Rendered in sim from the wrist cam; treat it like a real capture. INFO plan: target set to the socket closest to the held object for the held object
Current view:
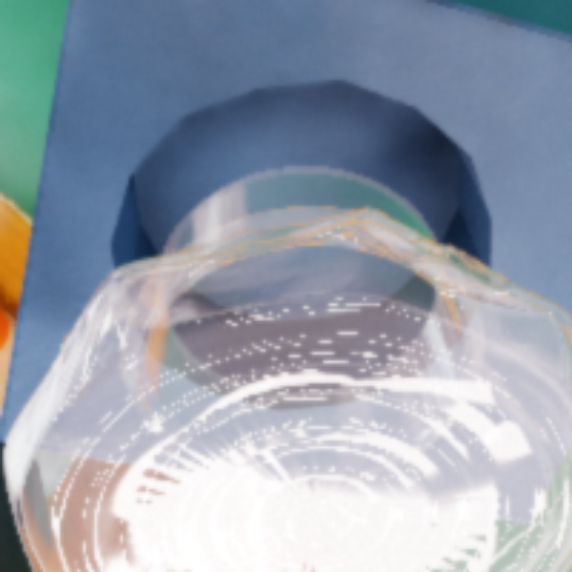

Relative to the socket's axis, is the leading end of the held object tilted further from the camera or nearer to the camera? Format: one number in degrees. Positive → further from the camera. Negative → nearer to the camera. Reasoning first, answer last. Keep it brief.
If it were straight, the held object would be seen about 34° from end-on
It's seen about 37° from end-on
Its tail end leans 37 - 34 = 3° further from the camera, so its leading end points nearer to the camera
Final answer: -3
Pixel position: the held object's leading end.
x=302, y=292
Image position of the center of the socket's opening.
x=306, y=261
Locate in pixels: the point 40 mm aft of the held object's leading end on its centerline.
x=318, y=517
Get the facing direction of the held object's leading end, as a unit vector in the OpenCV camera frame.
[-0.10, -0.51, 0.85]
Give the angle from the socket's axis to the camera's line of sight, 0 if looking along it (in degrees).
32°
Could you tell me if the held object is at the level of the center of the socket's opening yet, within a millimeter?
No
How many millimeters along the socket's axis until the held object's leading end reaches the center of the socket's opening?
8.2 mm
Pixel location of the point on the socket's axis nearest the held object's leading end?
x=308, y=291
